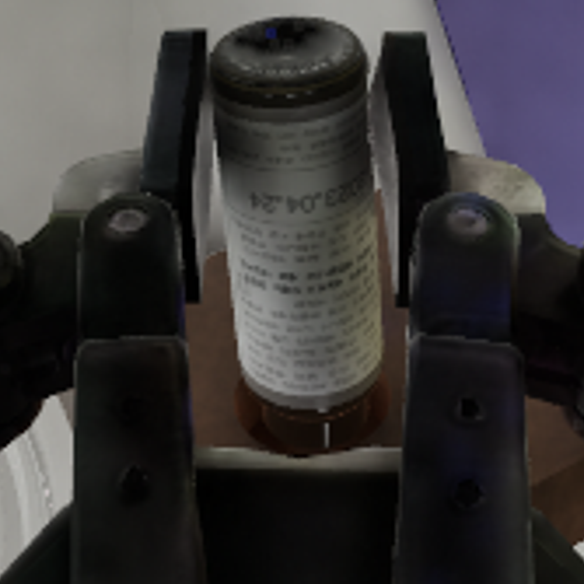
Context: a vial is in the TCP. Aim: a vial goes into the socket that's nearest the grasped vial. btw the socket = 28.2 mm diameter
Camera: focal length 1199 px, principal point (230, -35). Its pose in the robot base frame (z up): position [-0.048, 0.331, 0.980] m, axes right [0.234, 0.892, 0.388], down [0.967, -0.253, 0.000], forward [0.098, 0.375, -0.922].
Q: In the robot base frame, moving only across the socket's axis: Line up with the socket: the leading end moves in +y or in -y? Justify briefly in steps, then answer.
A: Move right ≈ -0.5 mm, along [0.14, 0.90, 0.42]
Move away from the camera ≈ 7.6 mm, along [-0.28, 0.44, -0.85]
y: -0.5 × 0.9 + 7.6 × 0.44 = 2.9 mm
So: +y
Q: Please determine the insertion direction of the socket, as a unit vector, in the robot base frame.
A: [0.95, 0.00, -0.32]
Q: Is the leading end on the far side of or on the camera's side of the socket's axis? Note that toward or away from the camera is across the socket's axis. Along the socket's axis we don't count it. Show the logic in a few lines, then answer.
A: Leading end at (315, 409), socket at (311, 395)
Gap along the axis ≈ 3.8 mm
Pushed straight in, it lands at (317, 426)
Its miss has a component of 31.3 px towards the camera
Scale that way ≈ 4.14 px/mm
Offset = 31.3 / 4.14 = 7.6 mm
So: Camera's side
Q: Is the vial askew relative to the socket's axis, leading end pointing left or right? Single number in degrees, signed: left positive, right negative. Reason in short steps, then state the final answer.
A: Leading end at (315, 409)
50 mm back along its center line: (295, 160)
If it were straight, that would be at (292, 161)
The difference has a component of 2.5 px right
At about 6.39 px/mm, that's 2.5 / 6.39 = 0.4 mm
Its back end leans asin(0.4 / 50) = 0° that way
So: 0
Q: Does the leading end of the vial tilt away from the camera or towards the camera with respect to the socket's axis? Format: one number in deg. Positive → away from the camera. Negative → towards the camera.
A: 0
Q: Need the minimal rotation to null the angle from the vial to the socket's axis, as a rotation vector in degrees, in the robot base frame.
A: [0, 0, 0]
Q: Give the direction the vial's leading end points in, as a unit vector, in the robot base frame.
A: [0.95, -0.01, -0.32]
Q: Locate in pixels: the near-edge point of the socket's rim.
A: (317, 455)
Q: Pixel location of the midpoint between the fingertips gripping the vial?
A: (288, 77)
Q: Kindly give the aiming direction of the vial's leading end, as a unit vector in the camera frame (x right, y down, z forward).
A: [0.09, 0.92, 0.38]
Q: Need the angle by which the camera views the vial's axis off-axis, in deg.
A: 47°
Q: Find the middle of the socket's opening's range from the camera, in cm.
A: 22.9 cm
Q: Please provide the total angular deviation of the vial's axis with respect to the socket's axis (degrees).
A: 1°
